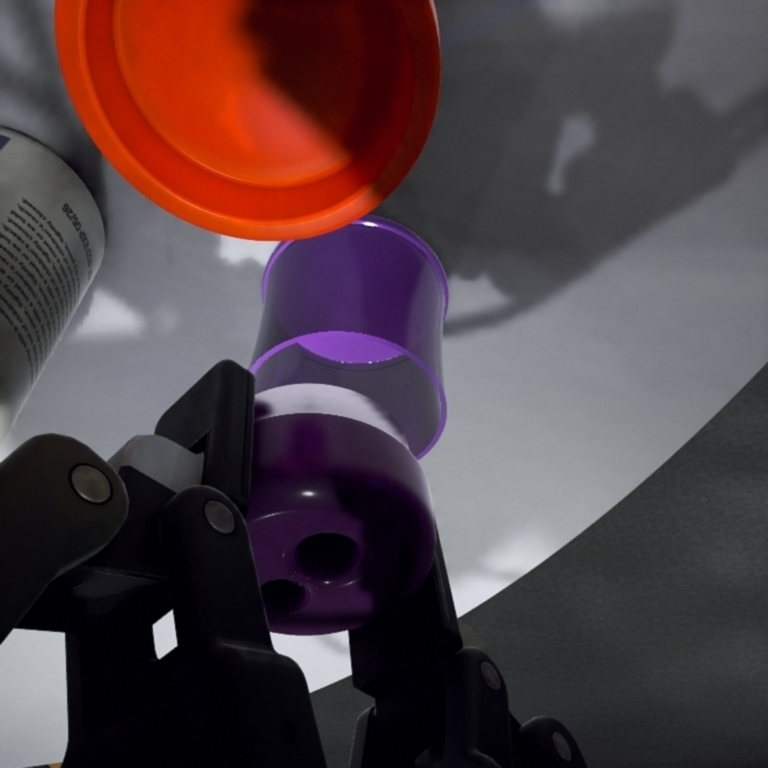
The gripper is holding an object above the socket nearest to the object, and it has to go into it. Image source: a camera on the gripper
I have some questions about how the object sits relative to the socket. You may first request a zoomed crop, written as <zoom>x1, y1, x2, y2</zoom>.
<zoom>60, 250, 490, 680</zoom>
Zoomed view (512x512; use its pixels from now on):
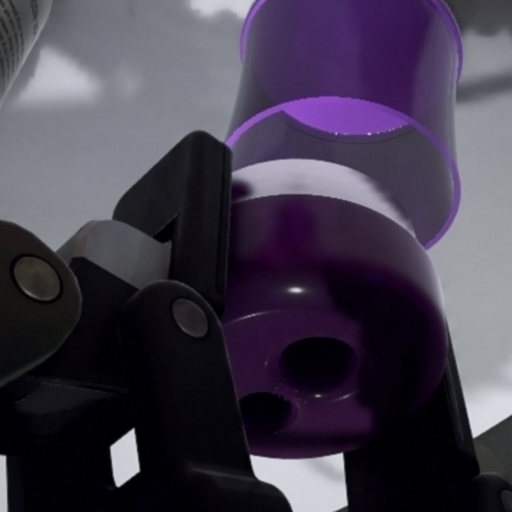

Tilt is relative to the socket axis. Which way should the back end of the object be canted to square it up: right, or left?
It should be canted left.

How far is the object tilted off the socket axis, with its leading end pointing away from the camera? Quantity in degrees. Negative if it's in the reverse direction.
+5

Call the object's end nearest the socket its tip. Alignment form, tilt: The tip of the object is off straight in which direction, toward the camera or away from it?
The tip is off straight by 5° away from the camera.

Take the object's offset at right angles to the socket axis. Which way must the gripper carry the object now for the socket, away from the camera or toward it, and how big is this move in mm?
Toward the camera, 2.4 mm.
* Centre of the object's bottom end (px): (297,252)
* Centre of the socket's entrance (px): (337,193)
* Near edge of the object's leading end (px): (306,159)
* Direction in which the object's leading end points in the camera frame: [-0.06, -0.61, 0.79]
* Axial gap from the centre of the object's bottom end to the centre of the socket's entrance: 12.7 mm
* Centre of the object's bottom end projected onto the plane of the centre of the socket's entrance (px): (305,199)
